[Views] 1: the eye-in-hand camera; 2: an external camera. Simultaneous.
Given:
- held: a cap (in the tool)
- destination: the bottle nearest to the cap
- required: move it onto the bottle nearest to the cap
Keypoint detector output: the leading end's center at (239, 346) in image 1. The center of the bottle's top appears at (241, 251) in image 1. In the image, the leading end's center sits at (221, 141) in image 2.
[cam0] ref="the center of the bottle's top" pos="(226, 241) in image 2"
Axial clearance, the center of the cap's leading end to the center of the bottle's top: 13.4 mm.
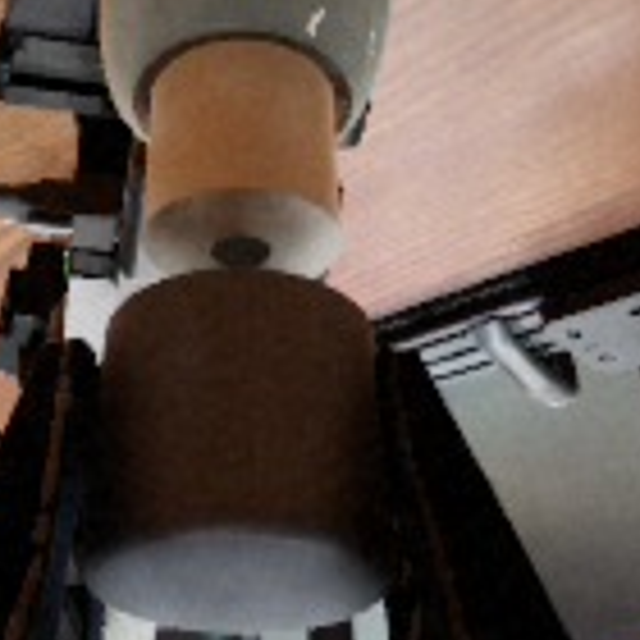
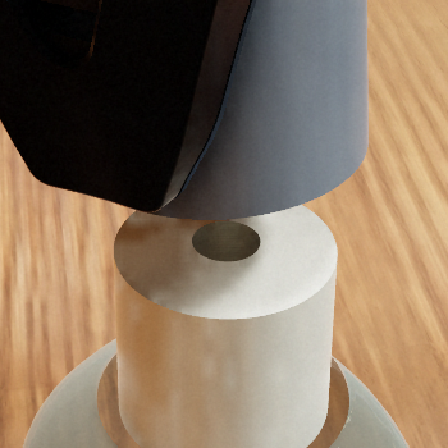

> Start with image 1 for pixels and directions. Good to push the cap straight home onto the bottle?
Not yet. Tilt the cap's back end 5.2° further from the camera, pivoting on its leading end. Then guide it straight on.
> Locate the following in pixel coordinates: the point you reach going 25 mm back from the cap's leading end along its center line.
(238, 575)
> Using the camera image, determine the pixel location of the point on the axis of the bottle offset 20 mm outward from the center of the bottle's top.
(239, 403)
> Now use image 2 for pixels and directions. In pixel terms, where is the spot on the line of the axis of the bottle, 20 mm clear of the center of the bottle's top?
(228, 88)
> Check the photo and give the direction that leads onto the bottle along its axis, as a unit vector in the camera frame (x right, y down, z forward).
[-0.06, 0.74, 0.67]
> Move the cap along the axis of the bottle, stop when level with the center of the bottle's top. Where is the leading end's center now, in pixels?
(220, 239)
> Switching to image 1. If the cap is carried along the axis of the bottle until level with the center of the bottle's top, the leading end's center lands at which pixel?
(240, 248)
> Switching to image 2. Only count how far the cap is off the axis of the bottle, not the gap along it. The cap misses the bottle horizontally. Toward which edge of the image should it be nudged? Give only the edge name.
right
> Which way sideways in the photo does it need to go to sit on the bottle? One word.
right
